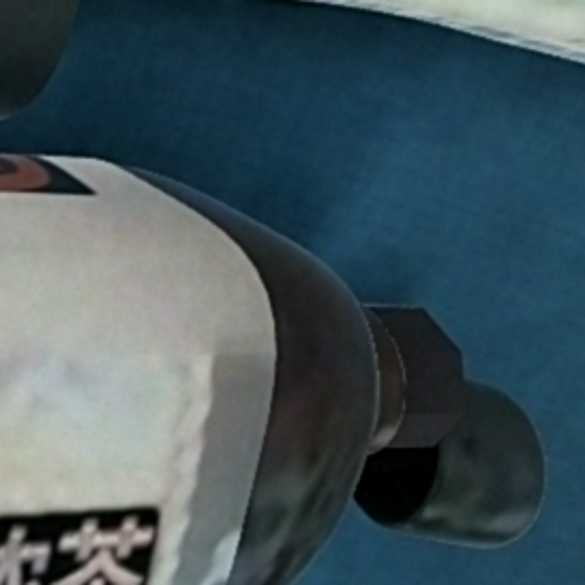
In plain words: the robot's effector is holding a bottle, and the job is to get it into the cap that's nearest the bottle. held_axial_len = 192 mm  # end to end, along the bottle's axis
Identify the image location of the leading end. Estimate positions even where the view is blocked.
(404,372)

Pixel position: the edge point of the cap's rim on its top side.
(393,370)

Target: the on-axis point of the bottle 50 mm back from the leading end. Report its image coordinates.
(134,374)

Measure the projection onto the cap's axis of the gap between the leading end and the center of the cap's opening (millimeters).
4.6 mm

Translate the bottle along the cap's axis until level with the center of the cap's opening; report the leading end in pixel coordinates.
(431,378)

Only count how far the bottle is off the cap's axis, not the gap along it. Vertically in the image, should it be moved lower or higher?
Lower

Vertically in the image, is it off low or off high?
High

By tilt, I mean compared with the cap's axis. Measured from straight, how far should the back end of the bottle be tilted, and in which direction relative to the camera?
11.9°, away from the camera

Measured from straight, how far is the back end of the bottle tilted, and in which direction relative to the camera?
11.9°, toward the camera

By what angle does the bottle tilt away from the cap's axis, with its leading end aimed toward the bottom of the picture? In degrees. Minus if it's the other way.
-10.6

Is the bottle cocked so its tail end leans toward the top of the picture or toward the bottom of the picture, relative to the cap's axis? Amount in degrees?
Down, 10.6°

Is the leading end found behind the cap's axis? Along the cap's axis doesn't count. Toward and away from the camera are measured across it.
No
